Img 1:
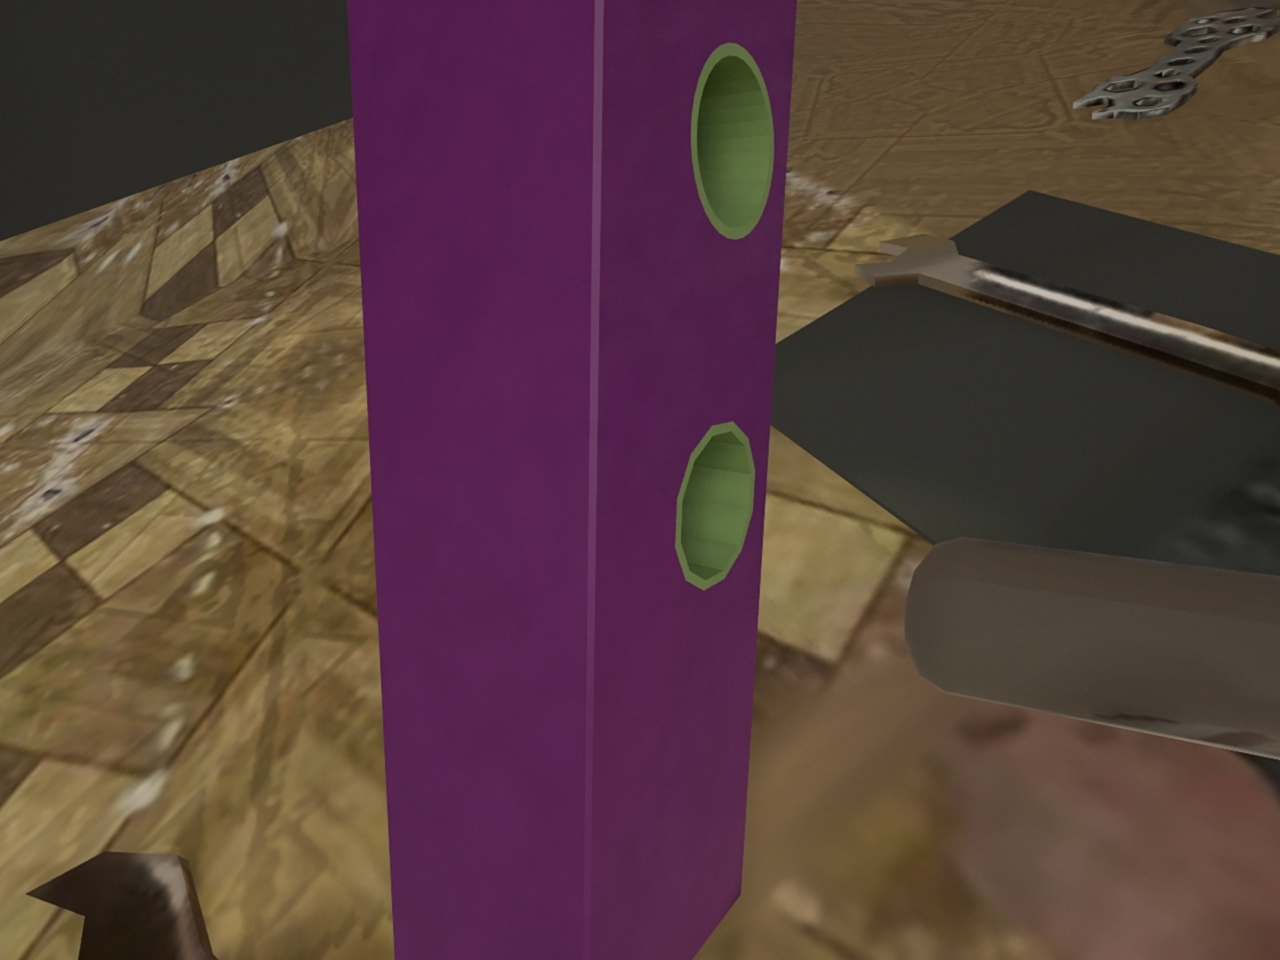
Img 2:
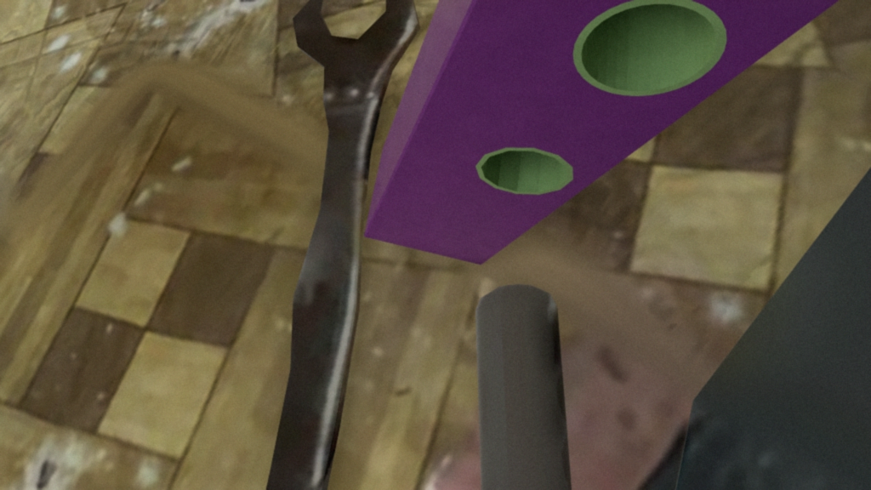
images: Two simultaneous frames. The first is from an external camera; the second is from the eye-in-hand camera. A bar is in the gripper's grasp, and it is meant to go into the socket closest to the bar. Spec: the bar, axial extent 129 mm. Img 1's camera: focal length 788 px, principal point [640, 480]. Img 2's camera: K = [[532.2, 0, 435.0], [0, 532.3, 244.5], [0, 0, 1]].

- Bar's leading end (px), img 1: [903, 605]
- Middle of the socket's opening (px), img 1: [718, 505]
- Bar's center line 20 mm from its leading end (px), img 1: [1078, 635]
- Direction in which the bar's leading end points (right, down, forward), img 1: [-0.91, -0.12, 0.39]
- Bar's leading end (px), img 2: [515, 285]
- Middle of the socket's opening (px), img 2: [524, 172]
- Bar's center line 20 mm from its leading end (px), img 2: [519, 369]
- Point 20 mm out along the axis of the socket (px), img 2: [515, 250]
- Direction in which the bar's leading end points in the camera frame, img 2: [0.00, -0.96, 0.29]
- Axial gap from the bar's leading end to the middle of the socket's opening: 25.0 mm
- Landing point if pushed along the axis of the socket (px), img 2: [525, 194]
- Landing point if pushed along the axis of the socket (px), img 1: [731, 567]

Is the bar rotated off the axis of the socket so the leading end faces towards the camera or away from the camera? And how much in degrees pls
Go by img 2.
4° towards

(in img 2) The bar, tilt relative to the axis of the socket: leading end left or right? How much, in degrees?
9° left

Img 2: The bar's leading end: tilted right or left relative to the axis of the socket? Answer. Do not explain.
Left

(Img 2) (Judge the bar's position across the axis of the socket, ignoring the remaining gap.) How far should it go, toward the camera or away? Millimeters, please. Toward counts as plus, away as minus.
+11.5 mm

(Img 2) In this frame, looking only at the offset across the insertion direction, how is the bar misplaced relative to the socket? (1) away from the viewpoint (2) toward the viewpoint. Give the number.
1

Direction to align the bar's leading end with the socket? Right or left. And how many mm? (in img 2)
1.0 mm left

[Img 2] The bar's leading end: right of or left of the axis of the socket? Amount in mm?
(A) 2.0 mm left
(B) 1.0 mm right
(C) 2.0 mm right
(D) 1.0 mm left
B

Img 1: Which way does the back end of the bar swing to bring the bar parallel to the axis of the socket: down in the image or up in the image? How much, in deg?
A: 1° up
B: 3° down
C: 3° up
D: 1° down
B

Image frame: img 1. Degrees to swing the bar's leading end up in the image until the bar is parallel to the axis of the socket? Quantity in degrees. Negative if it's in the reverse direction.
3
